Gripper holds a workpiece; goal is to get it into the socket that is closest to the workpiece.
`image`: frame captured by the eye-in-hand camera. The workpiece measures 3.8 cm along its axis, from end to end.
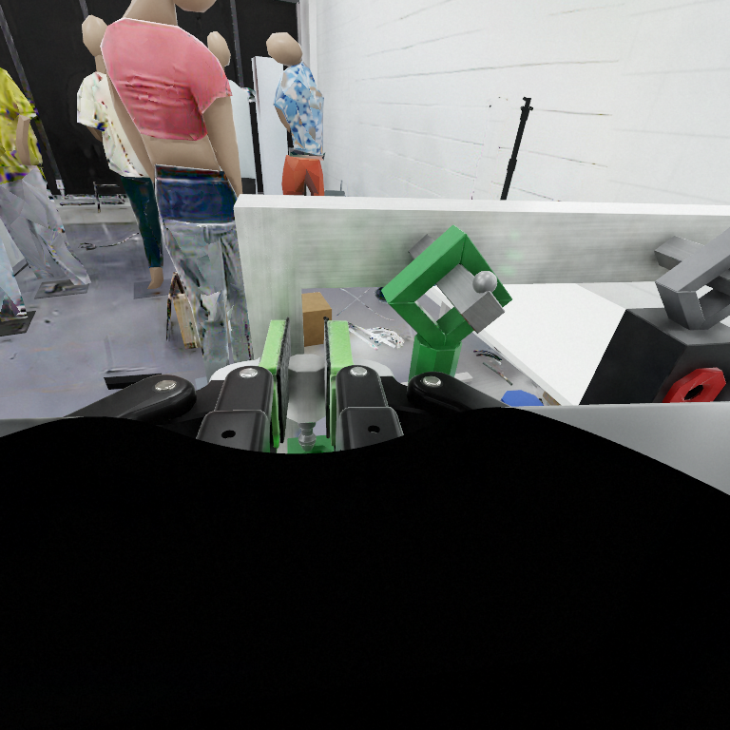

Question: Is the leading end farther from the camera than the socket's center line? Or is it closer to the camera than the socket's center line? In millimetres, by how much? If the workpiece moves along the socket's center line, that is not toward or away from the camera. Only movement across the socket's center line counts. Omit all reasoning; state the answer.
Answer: farther, 1.9 mm
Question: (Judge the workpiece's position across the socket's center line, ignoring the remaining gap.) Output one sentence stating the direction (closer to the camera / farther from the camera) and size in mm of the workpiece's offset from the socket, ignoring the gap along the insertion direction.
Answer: The workpiece is 1.9 mm farther from the camera.
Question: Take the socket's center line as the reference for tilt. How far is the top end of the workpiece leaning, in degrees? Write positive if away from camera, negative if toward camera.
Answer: +11°
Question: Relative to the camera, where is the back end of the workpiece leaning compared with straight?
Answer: Away from the camera
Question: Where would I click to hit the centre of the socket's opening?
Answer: x=317, y=456
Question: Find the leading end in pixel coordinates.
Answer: x=307, y=448
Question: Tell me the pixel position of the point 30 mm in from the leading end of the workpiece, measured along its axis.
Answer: x=306, y=381
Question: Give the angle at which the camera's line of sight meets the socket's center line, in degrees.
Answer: 42°
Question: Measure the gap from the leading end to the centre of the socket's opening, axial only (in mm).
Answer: 2.8 mm
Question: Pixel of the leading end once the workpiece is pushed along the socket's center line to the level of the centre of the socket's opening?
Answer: x=307, y=453
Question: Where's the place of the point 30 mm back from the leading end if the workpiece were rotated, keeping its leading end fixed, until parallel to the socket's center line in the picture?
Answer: x=304, y=390
